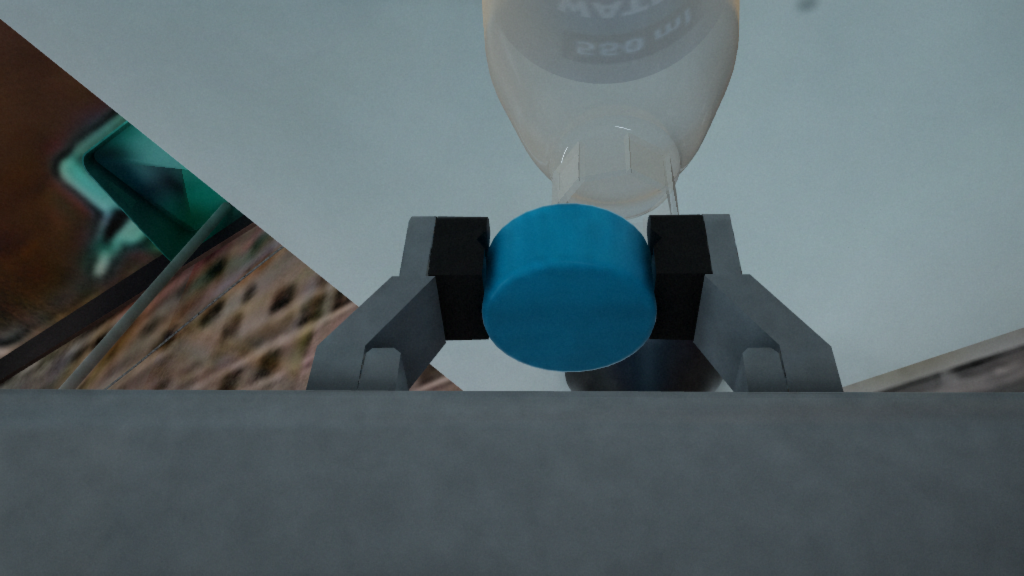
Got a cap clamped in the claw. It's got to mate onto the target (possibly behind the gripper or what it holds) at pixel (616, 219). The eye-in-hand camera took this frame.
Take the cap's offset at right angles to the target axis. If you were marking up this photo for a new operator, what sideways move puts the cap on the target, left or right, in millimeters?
Right, 9.2 mm
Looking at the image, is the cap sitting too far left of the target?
Yes
